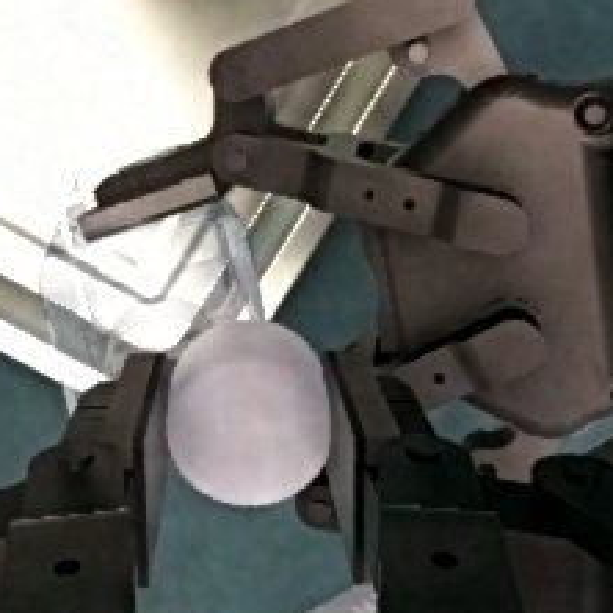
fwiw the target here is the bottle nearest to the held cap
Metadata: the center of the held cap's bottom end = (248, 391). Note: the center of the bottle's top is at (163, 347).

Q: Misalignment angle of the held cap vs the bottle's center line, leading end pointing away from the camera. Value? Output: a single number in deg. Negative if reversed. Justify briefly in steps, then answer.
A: If it were straight, the held cap would be seen about 24° from end-on
It's seen about 27° from end-on
Its rear end leans 27 - 24 = 3° away from the camera, so its leading end points towards the camera
Answer: -3

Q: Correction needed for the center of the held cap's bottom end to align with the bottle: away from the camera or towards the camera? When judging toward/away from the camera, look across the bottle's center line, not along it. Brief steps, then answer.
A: Leading end at (248, 391), bottle at (163, 347)
Gap along the axis ≈ 23.1 mm
Pushed straight on, it lands at (233, 348)
Its miss has a component of 17.0 px away from the camera
Scale that way ≈ 4.47 px/mm
Offset = 17.0 / 4.47 = 3.8 mm
Answer: Towards

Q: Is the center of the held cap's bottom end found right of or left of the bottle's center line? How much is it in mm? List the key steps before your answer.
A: Leading end at (248, 391), bottle at (163, 347)
Gap along the axis ≈ 23.1 mm
Pushed straight on, it lands at (233, 348)
Its miss has a component of 68.8 px right
Scale that way ≈ 4.7 px/mm
Offset = 68.8 / 4.7 = 14.6 mm
Answer: 14.6 mm right

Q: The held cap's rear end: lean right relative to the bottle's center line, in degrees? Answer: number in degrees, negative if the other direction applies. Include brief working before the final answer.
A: Leading end at (248, 391)
10 mm back along its center line: (249, 417)
If it were straight, that would be at (256, 413)
The difference has a component of 7.1 px left
At about 5.66 px/mm, that's 7.1 / 5.66 = 1.3 mm
Its rear end leans asin(1.3 / 10) = 7° that way, so its leading end points right
Answer: -7
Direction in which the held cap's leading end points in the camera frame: [-0.01, -0.21, 0.98]
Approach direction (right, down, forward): [-0.12, -0.14, 0.98]
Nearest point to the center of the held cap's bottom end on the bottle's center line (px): (167, 391)
